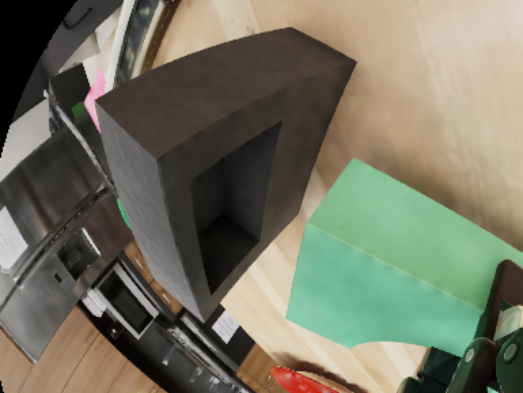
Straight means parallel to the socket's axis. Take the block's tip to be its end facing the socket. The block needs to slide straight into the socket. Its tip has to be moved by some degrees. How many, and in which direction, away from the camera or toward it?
2 degrees, away from the camera.
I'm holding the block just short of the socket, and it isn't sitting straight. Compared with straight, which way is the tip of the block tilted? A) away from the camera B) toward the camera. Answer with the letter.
B
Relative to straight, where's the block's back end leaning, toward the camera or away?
It's leaning away from the camera.
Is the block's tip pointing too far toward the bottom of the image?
Yes
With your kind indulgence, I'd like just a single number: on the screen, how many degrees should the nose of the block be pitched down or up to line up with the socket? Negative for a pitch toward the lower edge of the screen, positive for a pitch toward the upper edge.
+8°
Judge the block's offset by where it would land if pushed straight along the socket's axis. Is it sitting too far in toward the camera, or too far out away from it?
Too far out away from it
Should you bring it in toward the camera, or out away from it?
In toward the camera
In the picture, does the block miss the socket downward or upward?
It misses upward in the picture.
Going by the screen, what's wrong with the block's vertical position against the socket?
It's high
